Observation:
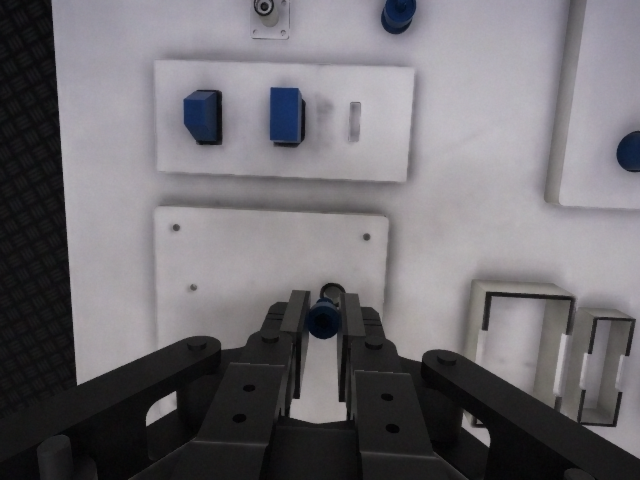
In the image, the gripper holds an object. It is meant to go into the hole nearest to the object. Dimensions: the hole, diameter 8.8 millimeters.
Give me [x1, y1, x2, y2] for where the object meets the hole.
[270, 240, 370, 340]
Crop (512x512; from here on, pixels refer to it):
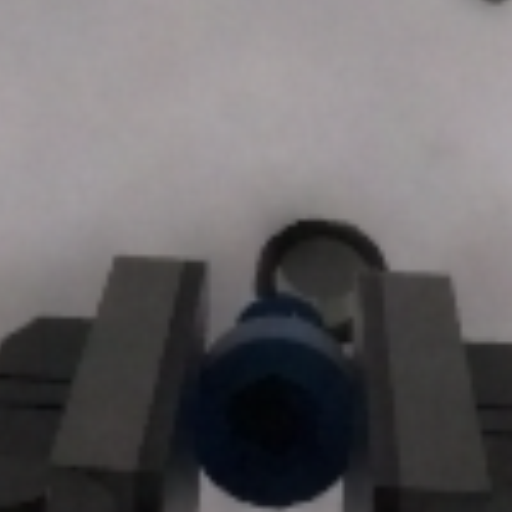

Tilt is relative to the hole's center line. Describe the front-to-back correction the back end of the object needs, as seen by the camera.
Leaning away from the camera

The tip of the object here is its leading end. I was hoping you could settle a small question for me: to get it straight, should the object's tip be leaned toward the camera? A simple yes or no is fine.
Yes

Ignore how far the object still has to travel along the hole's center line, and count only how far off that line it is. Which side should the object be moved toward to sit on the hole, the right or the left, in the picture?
right

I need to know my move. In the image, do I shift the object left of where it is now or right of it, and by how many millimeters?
Right of it, 3 mm

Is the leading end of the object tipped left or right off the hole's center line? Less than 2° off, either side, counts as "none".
none

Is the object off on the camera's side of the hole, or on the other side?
the camera's side

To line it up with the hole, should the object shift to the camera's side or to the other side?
the other side
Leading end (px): (280,338)
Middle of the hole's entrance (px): (322,283)
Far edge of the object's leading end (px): (276,385)
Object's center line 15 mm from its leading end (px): (277,381)
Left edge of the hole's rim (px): (274,279)
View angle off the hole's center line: 17.6°
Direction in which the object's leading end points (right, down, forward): [0.03, -0.06, 1.00]
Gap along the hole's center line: 21 mm
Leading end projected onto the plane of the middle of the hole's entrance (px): (288,265)
